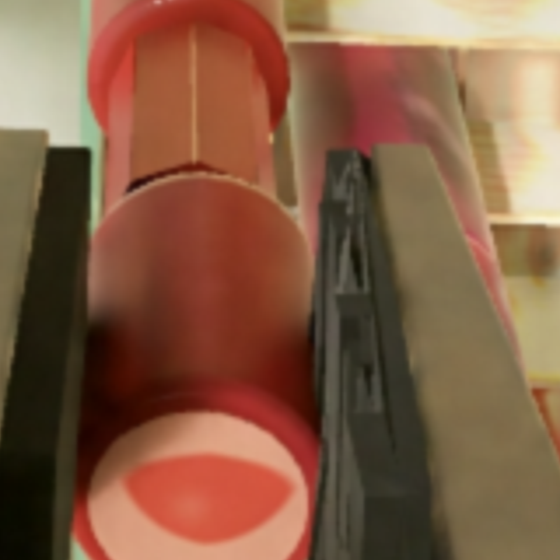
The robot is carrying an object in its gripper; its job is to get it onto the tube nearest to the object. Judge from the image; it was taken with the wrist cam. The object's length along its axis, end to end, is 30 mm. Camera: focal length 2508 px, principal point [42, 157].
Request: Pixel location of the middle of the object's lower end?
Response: [198, 274]

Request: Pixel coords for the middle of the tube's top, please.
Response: [191, 239]

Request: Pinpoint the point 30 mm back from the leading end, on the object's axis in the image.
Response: [197, 503]

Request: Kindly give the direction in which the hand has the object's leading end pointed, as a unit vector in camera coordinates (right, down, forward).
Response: [0.06, -0.44, 0.90]

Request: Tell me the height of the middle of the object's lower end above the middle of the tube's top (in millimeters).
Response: 1.2 mm

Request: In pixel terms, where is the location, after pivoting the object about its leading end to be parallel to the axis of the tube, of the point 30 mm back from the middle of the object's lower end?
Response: [204, 508]

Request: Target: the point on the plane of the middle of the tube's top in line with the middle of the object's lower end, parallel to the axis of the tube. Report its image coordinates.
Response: [198, 266]

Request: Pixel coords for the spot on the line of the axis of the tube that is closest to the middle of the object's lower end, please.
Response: [191, 247]

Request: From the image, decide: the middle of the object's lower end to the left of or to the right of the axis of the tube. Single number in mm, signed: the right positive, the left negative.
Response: 0.5

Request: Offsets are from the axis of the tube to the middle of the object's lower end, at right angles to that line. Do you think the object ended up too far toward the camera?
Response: No

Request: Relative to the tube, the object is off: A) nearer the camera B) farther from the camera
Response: B
